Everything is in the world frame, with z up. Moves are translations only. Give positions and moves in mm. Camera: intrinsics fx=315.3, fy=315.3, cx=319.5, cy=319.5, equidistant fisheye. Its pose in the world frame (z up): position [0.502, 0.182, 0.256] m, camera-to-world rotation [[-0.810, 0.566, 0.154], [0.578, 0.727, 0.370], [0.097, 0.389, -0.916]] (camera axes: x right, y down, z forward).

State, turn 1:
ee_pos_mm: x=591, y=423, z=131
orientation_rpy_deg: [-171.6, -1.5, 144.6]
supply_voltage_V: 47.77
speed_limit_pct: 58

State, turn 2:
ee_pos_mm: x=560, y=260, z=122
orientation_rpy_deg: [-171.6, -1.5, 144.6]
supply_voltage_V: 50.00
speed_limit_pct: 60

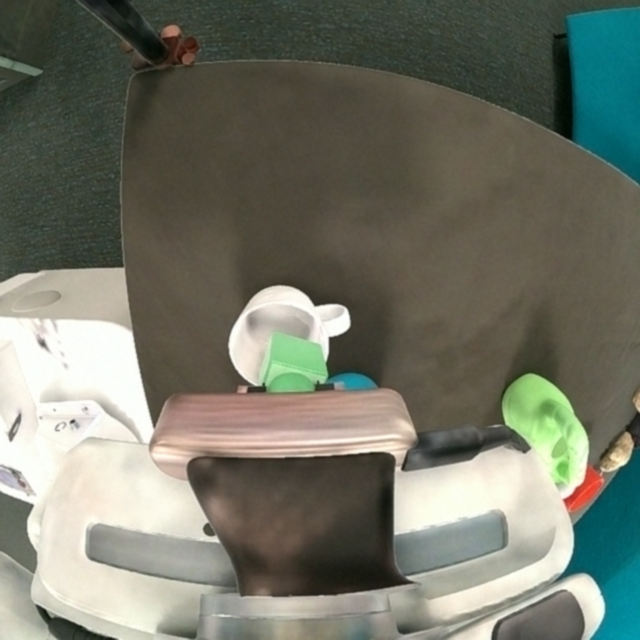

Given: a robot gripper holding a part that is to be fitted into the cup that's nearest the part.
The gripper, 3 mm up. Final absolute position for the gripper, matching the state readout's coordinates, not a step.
x=560, y=260, z=125
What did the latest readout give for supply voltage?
50.00 V
